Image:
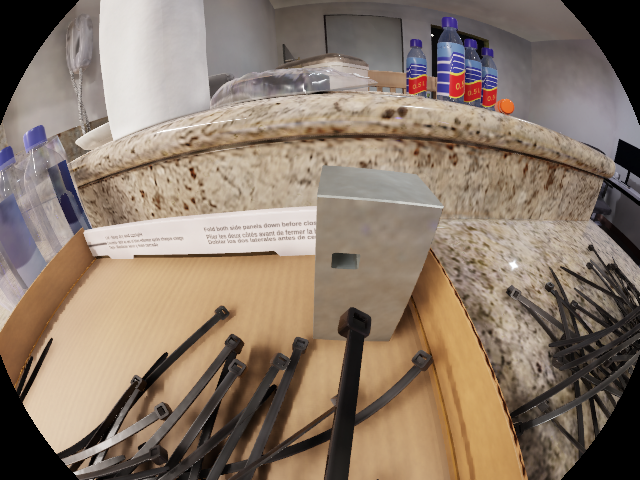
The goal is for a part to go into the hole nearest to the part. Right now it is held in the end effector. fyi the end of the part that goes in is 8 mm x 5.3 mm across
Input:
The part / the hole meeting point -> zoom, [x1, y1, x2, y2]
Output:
[210, 200, 480, 470]
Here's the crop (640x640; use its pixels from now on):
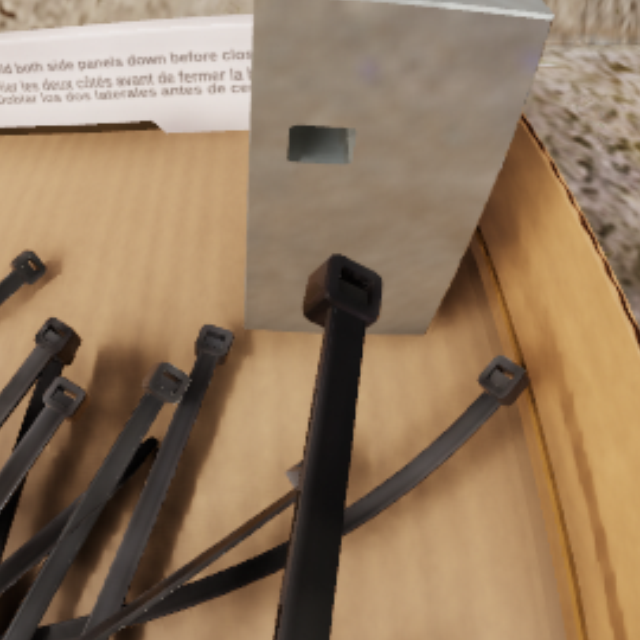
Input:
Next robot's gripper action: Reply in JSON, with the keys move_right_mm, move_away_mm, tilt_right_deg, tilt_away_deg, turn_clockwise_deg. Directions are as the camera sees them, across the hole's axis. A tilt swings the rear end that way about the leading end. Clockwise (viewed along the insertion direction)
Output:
{"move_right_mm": -2.3, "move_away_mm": 2.0, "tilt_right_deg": 0, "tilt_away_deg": 0, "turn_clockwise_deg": -26}
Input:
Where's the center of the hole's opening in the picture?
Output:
(321, 145)
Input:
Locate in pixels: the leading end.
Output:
(344, 268)
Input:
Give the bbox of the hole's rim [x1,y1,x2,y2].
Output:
[286, 124, 357, 165]
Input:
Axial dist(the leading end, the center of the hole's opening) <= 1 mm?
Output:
No
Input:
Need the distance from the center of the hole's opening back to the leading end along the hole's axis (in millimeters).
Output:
25 mm
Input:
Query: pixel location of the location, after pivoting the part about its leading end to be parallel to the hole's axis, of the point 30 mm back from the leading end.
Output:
(350, 529)
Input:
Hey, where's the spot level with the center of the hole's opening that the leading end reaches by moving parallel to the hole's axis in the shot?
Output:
(336, 134)
